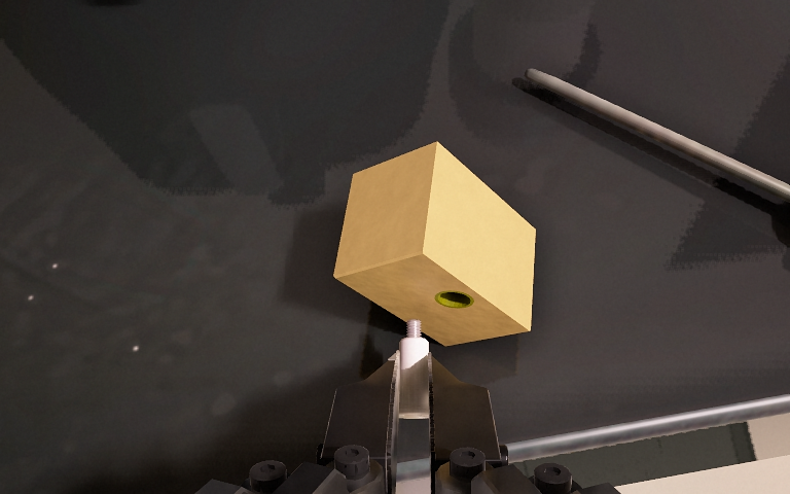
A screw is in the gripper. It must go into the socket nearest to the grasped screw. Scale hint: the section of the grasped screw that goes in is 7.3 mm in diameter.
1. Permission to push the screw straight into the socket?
Not yet. Swing the screw's rear end 7 degrees to the left and 11 degrees toward the viewer, pivoting on its leading end. Move the screw 9.3 mm to the right and 6.2 mm toward the viewer. Then guide it straight in.
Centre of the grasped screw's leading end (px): [413, 320]
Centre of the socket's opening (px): [454, 299]
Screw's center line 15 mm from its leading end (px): [413, 380]
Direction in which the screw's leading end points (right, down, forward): [0.01, -0.95, 0.32]
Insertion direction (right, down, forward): [0.13, -0.87, 0.48]
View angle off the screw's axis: 77 degrees
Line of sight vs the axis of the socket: 64 degrees
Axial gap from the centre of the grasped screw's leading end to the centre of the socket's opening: 4.0 mm
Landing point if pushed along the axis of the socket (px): [415, 305]
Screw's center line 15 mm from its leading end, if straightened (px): [406, 377]
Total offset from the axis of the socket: 11.1 mm
